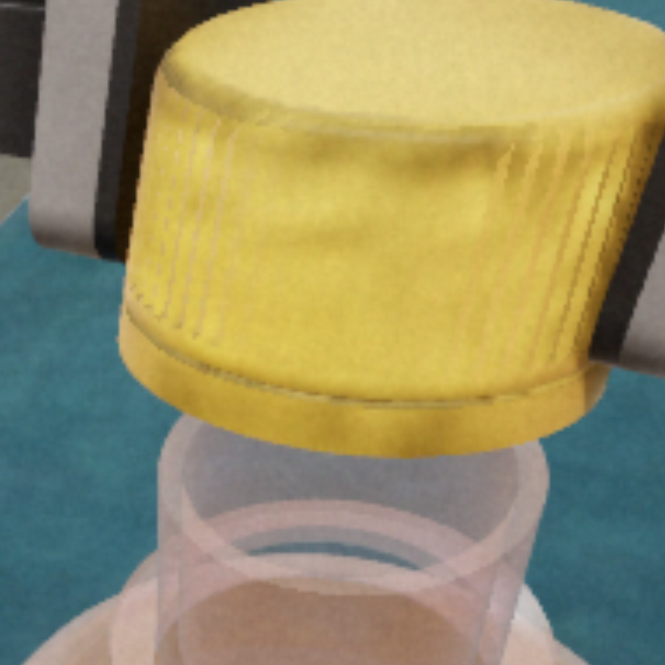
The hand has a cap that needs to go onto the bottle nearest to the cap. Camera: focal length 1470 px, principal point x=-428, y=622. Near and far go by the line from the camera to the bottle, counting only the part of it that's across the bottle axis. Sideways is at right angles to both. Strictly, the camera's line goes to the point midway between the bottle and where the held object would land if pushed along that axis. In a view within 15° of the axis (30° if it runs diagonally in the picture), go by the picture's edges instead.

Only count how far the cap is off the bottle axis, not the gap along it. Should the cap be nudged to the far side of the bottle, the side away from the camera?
No
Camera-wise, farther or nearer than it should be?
Farther
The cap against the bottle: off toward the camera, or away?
away
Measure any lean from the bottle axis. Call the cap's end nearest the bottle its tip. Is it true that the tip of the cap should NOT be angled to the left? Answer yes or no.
yes
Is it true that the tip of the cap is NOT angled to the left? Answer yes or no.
no
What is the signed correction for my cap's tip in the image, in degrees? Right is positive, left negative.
4°
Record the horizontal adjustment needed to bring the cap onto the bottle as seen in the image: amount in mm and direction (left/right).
0.8 mm right
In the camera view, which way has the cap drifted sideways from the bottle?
To the left
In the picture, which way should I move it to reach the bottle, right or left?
right
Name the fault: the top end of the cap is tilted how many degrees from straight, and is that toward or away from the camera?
14 degrees away from the camera
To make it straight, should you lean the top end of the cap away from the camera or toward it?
toward
